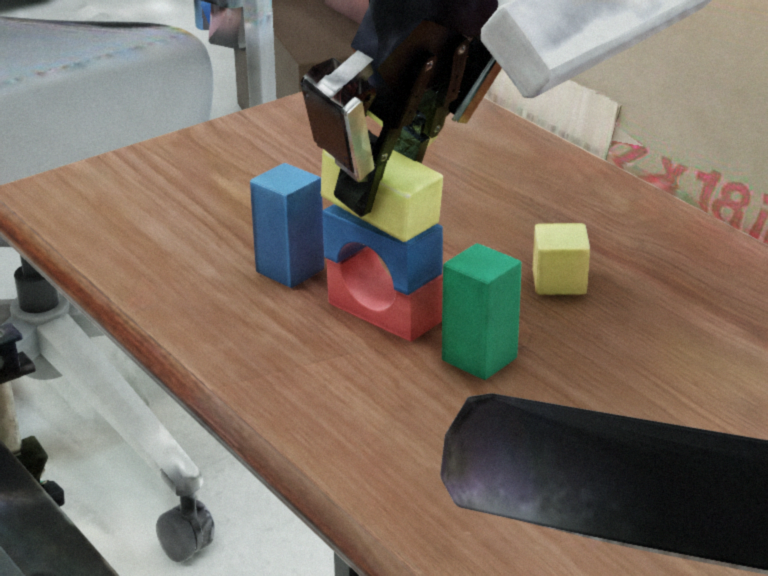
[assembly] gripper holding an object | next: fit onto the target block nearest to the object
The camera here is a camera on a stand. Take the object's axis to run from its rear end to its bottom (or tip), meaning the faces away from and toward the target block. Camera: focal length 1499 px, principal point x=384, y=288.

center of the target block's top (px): x=382, y=217
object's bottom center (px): x=379, y=209
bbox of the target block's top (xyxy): [320, 189, 444, 247]
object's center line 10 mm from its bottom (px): x=380, y=193
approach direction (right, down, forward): [0.01, 0.85, 0.53]
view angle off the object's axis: 57.1°
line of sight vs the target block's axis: 60.6°
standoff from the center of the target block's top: 4.1 mm
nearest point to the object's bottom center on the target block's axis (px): x=381, y=210
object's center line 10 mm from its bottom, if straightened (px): x=379, y=192
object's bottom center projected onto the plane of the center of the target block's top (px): x=379, y=216
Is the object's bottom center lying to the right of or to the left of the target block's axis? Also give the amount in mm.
1.4 mm left
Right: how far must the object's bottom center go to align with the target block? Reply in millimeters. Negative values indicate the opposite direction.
1.4
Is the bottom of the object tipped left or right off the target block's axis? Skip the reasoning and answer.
left
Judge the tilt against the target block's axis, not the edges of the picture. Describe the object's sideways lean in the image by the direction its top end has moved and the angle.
Right, 4.2°
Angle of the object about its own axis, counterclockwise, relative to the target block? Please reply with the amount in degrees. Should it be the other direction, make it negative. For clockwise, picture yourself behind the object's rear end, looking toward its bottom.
-0.4
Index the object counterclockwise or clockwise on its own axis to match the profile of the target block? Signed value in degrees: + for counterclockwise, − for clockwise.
0.4
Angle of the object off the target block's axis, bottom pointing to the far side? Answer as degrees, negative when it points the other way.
3.9
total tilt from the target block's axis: 5.8°
